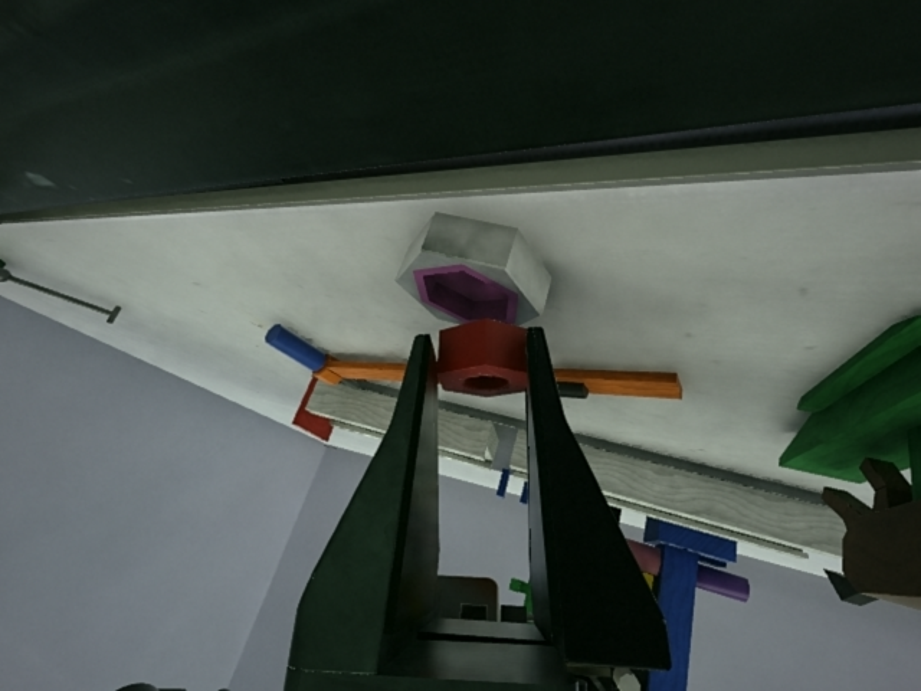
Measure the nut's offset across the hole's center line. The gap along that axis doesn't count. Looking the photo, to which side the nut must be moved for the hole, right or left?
Left
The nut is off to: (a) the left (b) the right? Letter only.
b
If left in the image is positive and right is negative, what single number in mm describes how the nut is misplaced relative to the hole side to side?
-10.5 mm
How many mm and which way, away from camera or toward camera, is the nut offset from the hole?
5.8 mm toward the camera.
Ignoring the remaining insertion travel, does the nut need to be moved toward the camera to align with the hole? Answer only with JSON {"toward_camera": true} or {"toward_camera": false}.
{"toward_camera": false}
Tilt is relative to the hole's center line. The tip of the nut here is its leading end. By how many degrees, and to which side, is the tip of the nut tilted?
15° to the left
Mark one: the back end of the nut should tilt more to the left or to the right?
left
